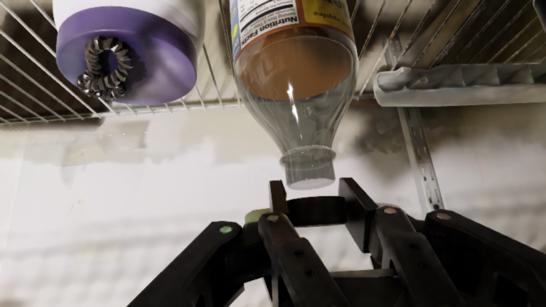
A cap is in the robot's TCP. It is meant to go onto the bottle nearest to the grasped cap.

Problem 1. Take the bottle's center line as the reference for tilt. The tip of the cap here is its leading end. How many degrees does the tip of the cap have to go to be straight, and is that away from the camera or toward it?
4°, away from the camera
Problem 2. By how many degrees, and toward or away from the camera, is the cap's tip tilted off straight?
4 degrees, toward the camera.
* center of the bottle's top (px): [310, 185]
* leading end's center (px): [314, 199]
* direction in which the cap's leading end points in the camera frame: [-0.06, -0.96, 0.26]
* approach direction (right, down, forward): [-0.08, -0.94, 0.33]
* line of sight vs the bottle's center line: 77 degrees
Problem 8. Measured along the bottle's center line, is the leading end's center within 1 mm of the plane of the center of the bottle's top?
no
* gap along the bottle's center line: 7 mm
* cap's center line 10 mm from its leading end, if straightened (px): [317, 220]
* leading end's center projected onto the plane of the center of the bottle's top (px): [312, 186]
